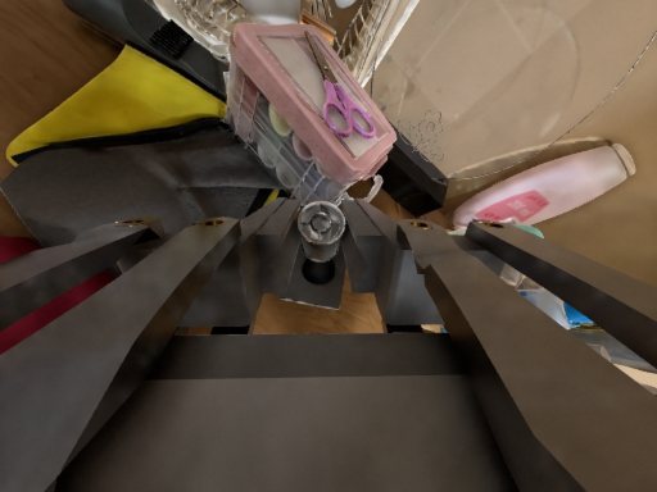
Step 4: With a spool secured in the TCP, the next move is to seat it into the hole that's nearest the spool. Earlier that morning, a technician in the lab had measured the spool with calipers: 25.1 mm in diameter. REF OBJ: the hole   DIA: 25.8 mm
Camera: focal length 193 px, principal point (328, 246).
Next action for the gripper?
Shift the spool 0.8 mm left and 11.8 mm down in the image. Then slide it straight in.
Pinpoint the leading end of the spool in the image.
(320, 244)
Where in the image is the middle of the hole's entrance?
(318, 266)
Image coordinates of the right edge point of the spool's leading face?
(339, 244)
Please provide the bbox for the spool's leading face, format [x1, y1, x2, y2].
[301, 226, 339, 262]
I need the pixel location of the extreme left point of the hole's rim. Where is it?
(300, 266)
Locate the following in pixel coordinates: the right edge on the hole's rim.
(336, 266)
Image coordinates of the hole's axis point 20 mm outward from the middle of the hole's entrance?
(318, 259)
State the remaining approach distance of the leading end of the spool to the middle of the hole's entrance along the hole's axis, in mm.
Hard to tell from nearly end-on: roughly 10 to 25 mm. A look from the side would settle it.
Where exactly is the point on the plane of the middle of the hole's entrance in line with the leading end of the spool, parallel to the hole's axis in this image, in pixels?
(320, 250)
